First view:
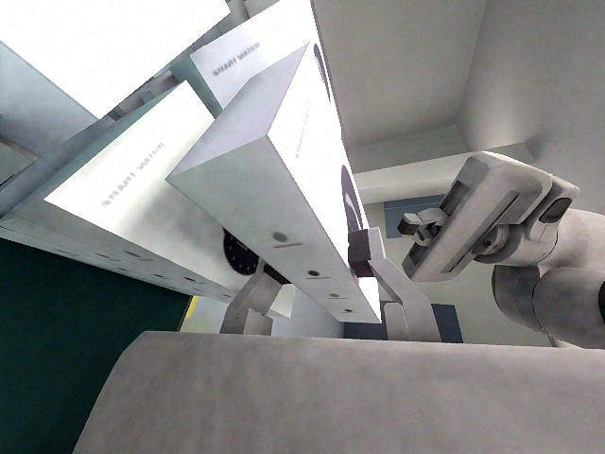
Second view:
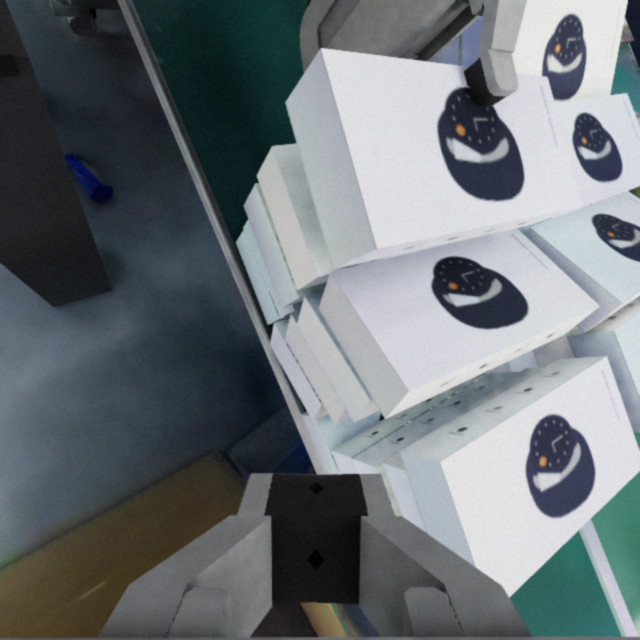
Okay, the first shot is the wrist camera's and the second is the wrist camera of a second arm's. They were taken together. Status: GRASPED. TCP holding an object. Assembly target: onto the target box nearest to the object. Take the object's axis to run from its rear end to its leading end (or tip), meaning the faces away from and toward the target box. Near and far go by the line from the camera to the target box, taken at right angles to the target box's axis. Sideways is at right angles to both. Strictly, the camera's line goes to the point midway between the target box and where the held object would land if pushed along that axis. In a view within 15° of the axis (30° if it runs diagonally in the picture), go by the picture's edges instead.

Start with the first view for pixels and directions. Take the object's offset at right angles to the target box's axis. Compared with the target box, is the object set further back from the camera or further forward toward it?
Further back
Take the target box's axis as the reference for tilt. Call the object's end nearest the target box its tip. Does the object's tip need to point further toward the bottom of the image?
No
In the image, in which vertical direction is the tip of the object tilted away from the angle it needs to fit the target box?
Down
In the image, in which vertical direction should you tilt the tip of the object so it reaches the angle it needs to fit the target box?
Up
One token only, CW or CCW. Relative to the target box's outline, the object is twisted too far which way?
CW
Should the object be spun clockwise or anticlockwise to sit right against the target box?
anticlockwise
